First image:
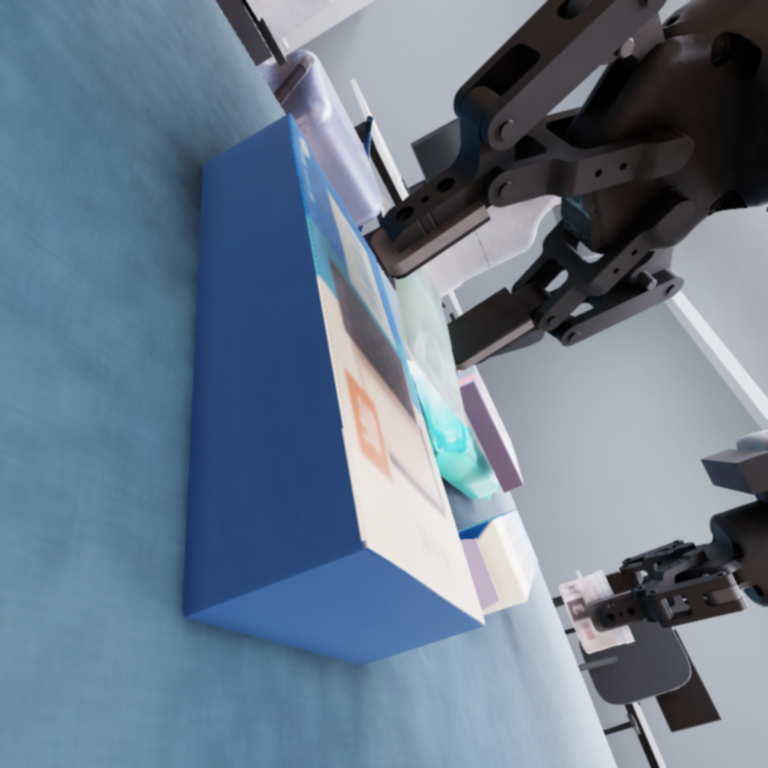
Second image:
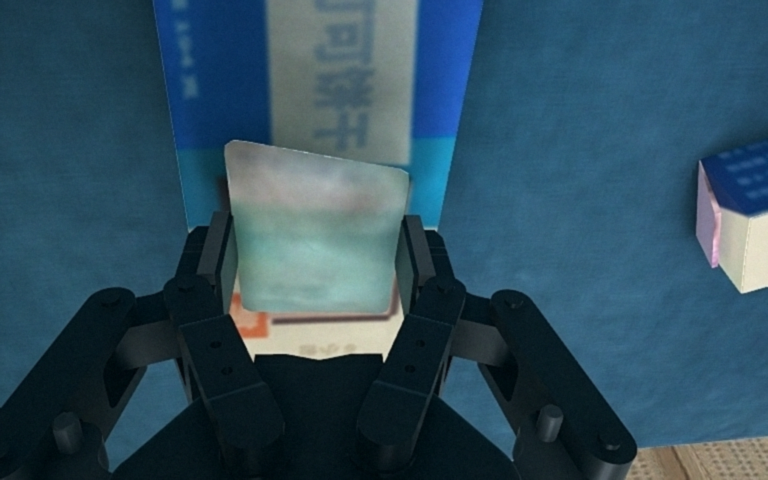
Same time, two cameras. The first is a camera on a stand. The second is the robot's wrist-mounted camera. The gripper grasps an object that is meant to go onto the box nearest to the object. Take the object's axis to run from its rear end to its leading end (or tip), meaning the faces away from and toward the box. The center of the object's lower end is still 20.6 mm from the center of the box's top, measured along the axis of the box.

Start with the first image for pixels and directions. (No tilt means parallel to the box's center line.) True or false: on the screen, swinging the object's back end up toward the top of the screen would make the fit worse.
False

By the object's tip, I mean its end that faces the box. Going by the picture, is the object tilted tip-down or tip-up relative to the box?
tip-up

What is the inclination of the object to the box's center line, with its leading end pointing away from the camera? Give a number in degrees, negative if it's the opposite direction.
+7

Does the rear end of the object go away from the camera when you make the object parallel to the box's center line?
yes

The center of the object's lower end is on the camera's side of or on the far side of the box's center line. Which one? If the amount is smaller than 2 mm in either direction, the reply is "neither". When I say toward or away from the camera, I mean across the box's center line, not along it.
neither

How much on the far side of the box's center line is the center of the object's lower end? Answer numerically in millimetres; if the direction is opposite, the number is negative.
-1
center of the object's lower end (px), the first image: (421, 309)
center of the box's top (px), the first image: (375, 331)
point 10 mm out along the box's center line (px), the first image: (397, 320)
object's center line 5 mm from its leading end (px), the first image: (432, 304)
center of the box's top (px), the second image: (318, 198)
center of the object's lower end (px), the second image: (318, 238)
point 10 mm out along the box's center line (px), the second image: (319, 216)
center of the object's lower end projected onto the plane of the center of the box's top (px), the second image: (316, 200)
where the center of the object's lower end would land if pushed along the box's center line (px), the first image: (374, 331)

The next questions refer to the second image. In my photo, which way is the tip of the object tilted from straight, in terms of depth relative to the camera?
Toward the camera

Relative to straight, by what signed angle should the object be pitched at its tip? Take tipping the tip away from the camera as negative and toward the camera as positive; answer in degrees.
-6°
